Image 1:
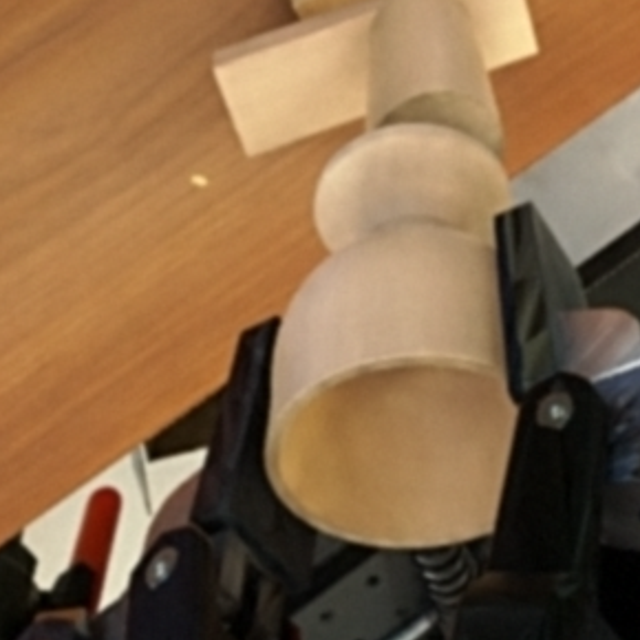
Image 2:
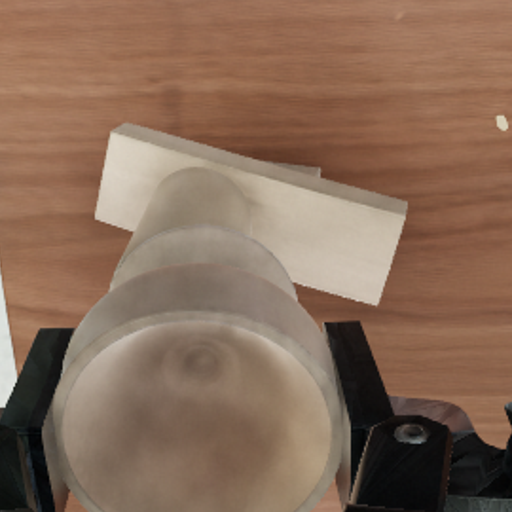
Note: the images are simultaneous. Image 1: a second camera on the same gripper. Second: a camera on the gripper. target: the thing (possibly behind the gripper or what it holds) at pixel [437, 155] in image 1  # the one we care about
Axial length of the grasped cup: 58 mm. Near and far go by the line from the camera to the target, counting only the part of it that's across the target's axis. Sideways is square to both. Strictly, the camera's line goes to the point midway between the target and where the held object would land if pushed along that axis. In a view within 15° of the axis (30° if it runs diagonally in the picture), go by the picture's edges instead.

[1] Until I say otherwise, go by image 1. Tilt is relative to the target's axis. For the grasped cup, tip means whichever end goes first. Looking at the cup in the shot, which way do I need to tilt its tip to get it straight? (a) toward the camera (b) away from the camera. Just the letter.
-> b
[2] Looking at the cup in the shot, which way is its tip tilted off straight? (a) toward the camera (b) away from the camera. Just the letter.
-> a
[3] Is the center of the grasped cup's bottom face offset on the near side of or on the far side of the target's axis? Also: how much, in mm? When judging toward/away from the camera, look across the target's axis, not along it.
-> 3.5 mm to the far side
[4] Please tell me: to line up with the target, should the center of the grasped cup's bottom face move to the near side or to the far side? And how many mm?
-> 3.5 mm to the near side
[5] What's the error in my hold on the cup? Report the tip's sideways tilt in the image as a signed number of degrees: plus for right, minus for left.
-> 14°
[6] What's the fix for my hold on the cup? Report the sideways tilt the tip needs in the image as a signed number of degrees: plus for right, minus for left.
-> -14°
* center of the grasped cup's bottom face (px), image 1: (413, 198)
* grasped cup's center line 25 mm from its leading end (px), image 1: (415, 291)
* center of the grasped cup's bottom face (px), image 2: (202, 311)
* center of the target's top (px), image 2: (172, 306)
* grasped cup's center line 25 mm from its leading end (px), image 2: (200, 358)
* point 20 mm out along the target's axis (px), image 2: (143, 345)
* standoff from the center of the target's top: 5.6 mm
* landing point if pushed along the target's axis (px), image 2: (209, 301)
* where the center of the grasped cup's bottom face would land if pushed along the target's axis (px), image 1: (408, 184)
